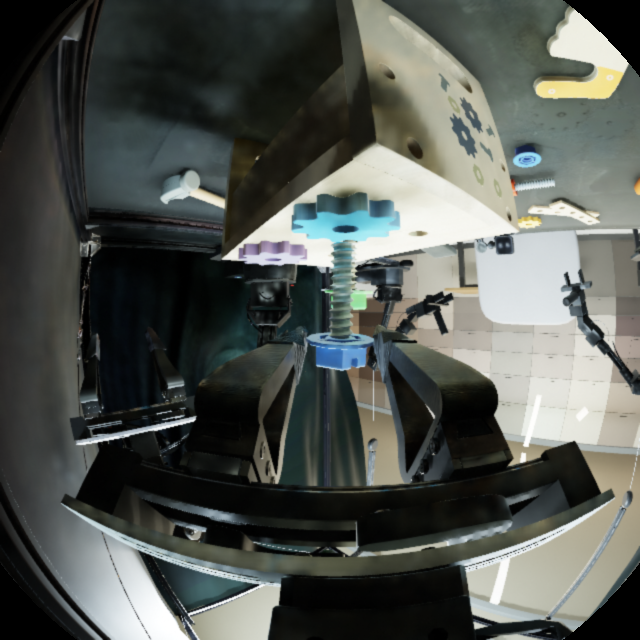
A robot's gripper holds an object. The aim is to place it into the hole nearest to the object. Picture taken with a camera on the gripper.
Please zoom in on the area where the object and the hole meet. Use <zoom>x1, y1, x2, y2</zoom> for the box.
<zoom>270, 190, 400, 320</zoom>
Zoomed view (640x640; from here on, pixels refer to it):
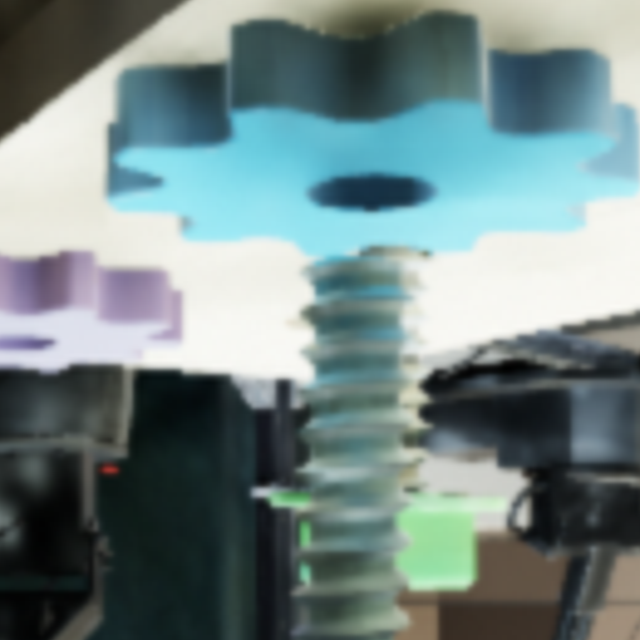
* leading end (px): (354, 260)
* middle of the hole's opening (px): (372, 194)
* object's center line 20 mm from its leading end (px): (350, 460)
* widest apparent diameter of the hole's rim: 133 px
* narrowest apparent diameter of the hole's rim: 38 px
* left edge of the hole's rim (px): (305, 195)
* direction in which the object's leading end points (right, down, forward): [0.02, -0.99, -0.12]
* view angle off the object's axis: 81.0 degrees
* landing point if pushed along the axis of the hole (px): (352, 194)
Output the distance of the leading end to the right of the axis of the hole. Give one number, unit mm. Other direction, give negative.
-2.0
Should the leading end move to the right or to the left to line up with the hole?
right
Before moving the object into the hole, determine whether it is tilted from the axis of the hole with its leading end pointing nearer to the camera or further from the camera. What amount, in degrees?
4.8 degrees nearer
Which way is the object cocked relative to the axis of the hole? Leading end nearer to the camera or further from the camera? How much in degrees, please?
4.8 degrees nearer
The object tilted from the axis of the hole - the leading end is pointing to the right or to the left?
right
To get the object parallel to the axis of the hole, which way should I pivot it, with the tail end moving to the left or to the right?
right
